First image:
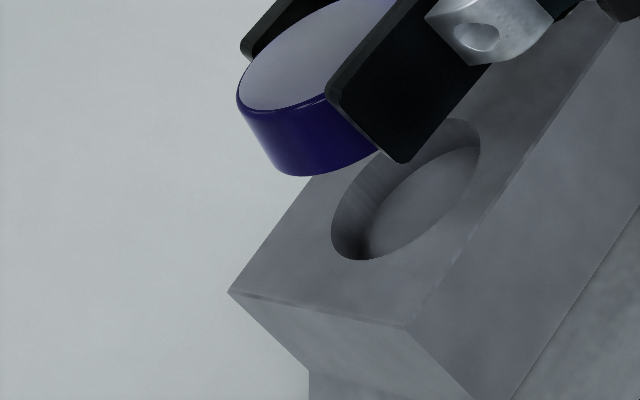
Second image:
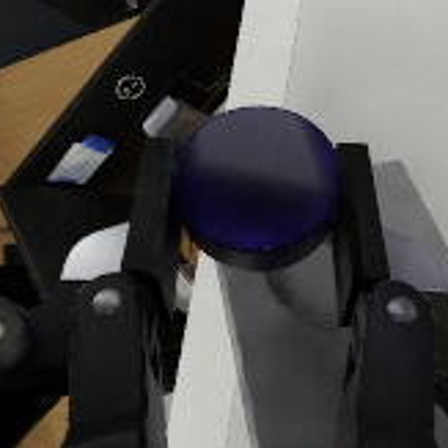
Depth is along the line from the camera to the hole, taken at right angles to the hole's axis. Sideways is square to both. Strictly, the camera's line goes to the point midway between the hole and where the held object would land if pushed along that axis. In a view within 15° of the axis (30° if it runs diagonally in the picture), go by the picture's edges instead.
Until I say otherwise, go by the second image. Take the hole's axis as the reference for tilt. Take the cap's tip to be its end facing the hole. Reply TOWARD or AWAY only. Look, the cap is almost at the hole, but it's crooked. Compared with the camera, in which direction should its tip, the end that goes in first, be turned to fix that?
TOWARD
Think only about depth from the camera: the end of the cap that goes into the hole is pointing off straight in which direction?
Away from the camera
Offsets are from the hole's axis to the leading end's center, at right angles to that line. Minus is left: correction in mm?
23.7 mm
